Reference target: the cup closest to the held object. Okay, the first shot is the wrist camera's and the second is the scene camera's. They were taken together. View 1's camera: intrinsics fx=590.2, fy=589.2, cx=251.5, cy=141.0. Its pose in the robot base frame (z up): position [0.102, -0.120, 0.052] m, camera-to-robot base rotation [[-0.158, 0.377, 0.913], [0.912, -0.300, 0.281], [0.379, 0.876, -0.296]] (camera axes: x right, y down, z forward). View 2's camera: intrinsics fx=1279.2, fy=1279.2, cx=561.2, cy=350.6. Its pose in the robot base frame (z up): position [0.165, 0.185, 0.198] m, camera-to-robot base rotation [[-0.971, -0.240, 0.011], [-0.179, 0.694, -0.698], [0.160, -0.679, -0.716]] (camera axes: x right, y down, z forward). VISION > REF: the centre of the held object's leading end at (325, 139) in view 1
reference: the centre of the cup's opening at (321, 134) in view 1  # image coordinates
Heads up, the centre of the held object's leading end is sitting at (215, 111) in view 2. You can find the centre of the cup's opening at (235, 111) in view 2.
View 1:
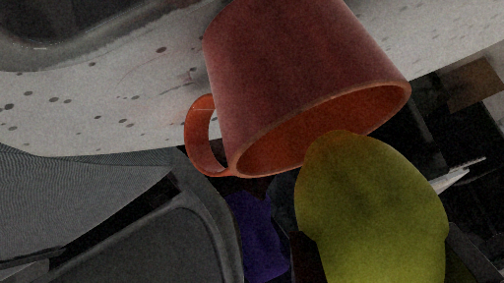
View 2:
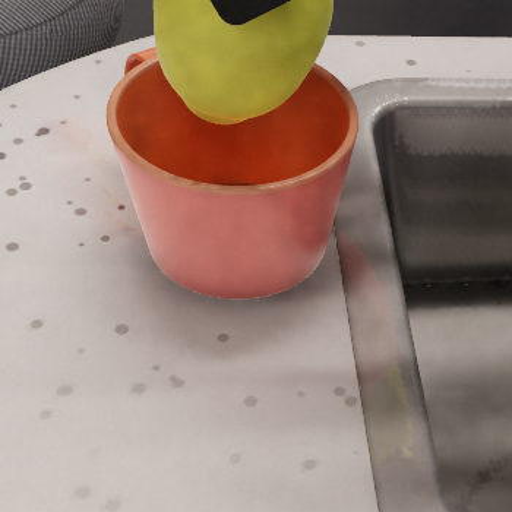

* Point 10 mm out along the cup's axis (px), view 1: (335, 164)
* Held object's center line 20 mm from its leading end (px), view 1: (355, 194)
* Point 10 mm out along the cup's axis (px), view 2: (234, 76)
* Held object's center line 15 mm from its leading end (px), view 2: (227, 59)
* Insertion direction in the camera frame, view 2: [-0.16, 0.68, 0.72]
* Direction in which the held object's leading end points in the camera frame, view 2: [-0.36, 0.65, 0.67]
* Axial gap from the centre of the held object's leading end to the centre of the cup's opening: 0.06 cm
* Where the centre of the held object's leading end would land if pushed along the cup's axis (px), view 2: (215, 113)
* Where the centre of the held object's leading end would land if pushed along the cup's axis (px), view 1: (324, 137)

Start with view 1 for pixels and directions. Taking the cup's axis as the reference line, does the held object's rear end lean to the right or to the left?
Right

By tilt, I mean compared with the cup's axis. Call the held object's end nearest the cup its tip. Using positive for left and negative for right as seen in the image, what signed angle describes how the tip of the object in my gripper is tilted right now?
2°

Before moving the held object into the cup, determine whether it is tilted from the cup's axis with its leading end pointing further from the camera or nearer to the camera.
Further

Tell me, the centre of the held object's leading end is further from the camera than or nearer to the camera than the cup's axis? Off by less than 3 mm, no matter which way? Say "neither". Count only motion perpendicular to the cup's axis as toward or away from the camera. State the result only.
Further

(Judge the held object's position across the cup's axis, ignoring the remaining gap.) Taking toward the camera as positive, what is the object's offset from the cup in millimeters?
-4.5 mm
